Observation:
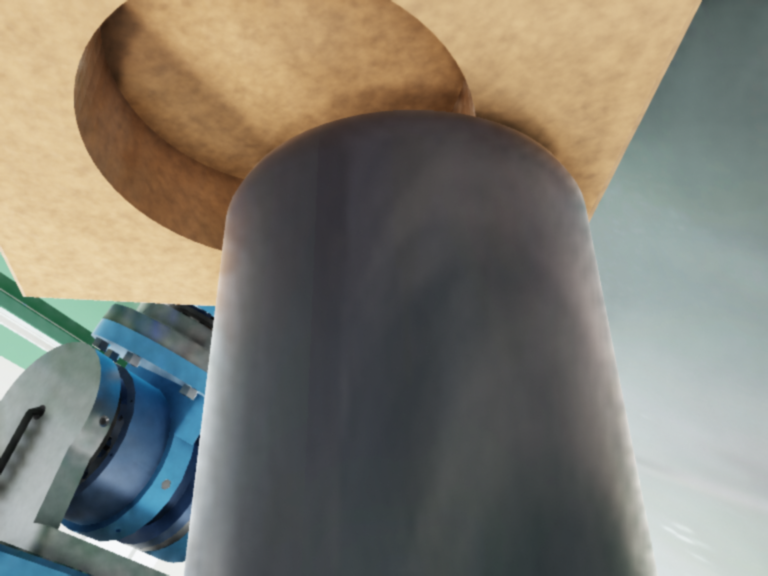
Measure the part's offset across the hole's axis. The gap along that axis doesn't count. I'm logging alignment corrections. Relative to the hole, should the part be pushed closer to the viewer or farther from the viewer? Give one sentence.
It should be pushed closer to the viewer.
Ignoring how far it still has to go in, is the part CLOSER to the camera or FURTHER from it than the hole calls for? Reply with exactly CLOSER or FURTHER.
FURTHER
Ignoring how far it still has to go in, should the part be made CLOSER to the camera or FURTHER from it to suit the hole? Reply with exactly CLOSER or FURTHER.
CLOSER
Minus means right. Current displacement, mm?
-20.9 mm
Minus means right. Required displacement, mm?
20.9 mm
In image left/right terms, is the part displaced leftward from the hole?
No
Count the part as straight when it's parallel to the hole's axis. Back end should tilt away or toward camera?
toward
